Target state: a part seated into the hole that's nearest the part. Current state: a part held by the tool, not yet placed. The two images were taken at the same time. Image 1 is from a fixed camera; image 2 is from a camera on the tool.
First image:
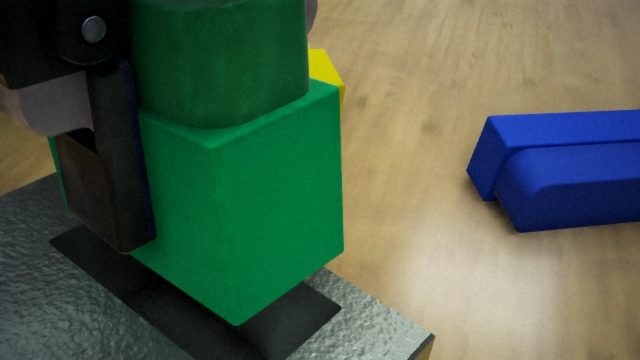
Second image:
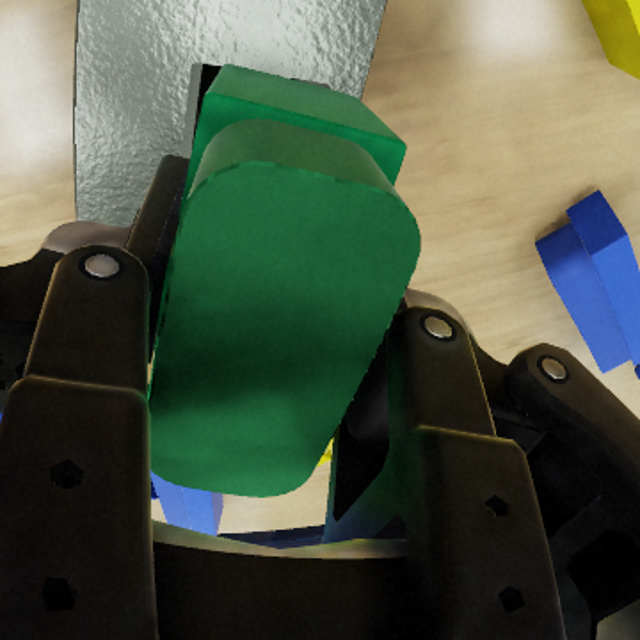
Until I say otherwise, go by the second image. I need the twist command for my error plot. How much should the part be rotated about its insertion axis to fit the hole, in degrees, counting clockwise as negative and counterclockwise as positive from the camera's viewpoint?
4°

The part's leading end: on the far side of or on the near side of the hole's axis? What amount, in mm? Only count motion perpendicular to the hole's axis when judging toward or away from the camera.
Near side, 1.7 mm

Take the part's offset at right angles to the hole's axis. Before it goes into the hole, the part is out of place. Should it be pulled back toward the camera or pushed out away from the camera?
Pushed out

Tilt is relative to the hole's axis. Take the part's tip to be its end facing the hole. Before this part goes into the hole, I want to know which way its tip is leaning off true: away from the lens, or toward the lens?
Away from the lens
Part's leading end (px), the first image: [197, 229]
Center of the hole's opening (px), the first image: [191, 273]
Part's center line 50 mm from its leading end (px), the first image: [162, 14]
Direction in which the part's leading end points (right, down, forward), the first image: [0.04, 0.86, 0.50]
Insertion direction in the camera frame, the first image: [-0.10, 0.82, 0.57]
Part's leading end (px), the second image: [257, 207]
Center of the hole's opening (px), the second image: [240, 191]
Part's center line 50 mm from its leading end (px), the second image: [258, 342]
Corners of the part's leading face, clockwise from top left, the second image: [223, 62], [359, 97], [285, 322], [172, 299]
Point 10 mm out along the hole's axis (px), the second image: [239, 213]
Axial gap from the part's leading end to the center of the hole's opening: 9.6 mm
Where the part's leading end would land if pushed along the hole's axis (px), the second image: [257, 186]
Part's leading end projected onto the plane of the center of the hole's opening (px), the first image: [197, 260]

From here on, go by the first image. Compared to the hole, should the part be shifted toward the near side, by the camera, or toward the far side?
Toward the near side, 4.4 mm.

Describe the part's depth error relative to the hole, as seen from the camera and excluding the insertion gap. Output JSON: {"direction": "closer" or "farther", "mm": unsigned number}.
{"direction": "farther", "mm": 4.4}
